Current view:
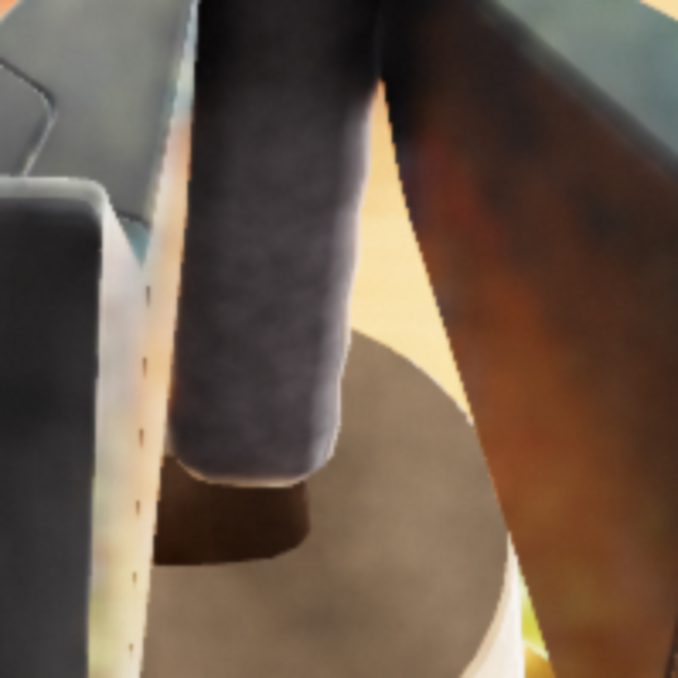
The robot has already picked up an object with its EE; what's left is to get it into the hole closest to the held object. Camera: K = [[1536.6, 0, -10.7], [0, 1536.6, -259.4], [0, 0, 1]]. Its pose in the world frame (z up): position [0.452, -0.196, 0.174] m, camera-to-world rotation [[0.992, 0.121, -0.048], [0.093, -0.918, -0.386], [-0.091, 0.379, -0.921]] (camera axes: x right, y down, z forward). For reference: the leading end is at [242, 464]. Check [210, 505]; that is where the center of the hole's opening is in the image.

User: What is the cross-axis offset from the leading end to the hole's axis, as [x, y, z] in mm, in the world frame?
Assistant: [-3.2, -0.9, -2.7]

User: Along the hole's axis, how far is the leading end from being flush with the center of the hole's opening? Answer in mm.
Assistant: 7 mm

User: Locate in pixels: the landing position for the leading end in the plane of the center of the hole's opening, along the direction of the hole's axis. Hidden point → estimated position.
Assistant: [252, 530]

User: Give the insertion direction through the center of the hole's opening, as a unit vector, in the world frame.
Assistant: [0.26, -0.96, 0.00]

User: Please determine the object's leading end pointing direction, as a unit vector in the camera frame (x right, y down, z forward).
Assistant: [-0.01, 0.92, 0.39]

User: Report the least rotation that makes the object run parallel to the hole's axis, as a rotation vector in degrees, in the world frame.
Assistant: [-1, 0, 10]

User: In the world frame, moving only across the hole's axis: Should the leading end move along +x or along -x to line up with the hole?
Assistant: -x

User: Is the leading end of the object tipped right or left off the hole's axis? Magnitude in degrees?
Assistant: left, 10°

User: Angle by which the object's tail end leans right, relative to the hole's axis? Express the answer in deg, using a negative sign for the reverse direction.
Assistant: 10

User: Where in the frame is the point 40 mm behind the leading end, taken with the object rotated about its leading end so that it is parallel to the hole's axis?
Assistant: [181, 52]

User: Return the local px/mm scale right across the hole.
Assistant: 11.7

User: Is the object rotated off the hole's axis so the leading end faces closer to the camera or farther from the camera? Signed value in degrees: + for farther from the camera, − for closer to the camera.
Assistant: 2

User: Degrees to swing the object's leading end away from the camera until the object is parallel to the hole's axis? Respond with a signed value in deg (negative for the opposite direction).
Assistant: -2

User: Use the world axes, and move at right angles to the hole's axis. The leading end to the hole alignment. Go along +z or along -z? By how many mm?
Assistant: -z, 3 mm

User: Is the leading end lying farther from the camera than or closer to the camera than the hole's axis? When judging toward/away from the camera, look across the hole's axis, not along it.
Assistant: closer

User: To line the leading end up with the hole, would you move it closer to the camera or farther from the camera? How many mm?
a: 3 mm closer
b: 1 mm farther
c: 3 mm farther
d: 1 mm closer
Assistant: c

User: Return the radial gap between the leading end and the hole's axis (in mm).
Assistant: 4 mm
